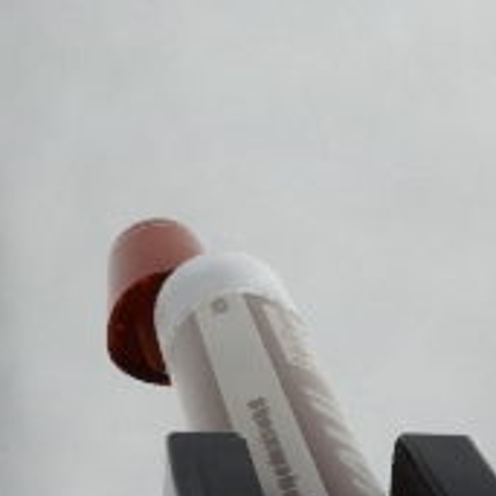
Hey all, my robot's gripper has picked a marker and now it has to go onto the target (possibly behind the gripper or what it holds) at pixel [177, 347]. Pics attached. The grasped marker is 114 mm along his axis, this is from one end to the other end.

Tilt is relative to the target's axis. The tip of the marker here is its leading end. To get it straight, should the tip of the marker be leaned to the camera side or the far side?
Lean it 7° to the camera side.
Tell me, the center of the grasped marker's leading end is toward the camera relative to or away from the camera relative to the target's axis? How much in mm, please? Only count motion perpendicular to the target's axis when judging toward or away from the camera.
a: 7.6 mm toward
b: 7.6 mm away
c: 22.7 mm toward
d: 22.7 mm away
a
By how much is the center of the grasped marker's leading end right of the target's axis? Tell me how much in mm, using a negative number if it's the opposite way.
7.0
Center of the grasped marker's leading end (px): [221, 314]
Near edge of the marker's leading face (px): [204, 252]
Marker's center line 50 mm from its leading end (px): [279, 466]
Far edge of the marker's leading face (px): [237, 374]
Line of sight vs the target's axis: 28°
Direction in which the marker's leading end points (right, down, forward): [-0.03, -0.30, 0.95]
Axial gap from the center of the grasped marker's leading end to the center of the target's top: 8.5 mm
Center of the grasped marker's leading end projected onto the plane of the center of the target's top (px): [213, 286]
